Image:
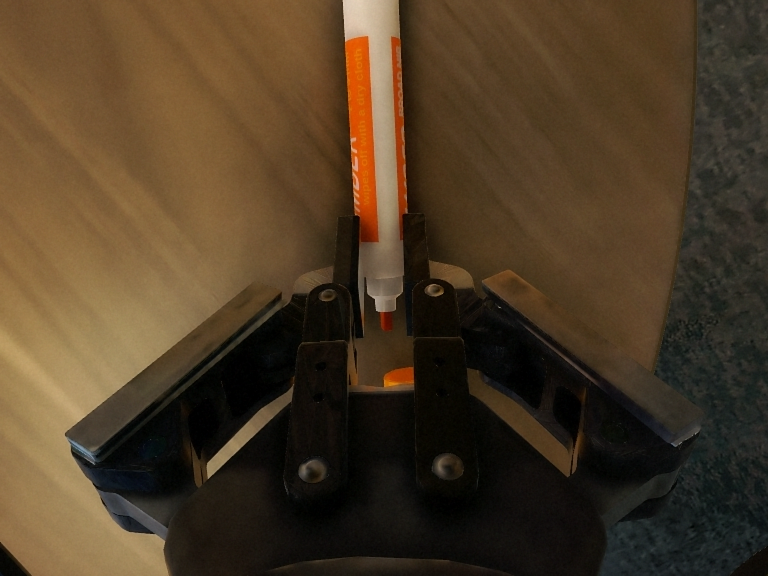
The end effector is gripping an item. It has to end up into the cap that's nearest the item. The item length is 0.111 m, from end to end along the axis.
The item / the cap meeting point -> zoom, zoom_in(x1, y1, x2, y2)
zoom_in(320, 250, 500, 430)
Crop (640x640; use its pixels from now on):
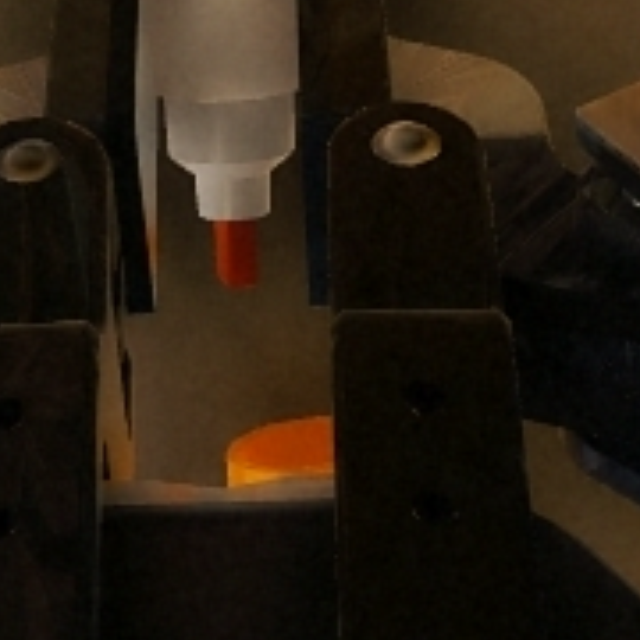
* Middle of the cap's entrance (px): (306,442)
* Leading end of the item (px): (238,283)
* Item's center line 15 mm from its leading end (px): (230,131)
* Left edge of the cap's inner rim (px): (240,451)
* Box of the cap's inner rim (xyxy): [241, 420, 371, 466]
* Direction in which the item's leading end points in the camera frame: [0.05, 0.98, 0.18]
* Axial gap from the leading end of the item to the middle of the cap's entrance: 16 mm
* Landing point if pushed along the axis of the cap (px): (259,442)
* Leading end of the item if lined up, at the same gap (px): (285,282)
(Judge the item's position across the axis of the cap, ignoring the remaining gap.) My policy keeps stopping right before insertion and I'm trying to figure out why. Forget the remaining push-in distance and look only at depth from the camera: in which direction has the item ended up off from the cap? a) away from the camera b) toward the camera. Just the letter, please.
a
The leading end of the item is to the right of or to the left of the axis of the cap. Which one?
Left
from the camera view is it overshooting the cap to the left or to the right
to the left
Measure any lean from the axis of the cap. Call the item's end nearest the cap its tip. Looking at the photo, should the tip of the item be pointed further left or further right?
It should be pointed further right.
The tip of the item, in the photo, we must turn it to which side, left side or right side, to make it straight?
right
